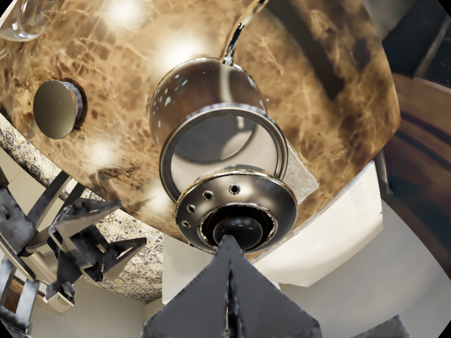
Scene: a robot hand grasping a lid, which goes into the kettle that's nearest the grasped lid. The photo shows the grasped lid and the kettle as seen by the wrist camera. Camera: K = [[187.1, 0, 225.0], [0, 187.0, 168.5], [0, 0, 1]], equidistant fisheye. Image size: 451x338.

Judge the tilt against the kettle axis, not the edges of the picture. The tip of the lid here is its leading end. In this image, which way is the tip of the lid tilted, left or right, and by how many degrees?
Right, 9.9 degrees
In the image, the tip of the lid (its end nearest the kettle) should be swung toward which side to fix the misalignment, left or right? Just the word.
left
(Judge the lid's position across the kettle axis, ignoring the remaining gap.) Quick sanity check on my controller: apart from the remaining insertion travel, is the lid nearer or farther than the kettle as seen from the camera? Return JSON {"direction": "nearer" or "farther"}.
{"direction": "farther"}
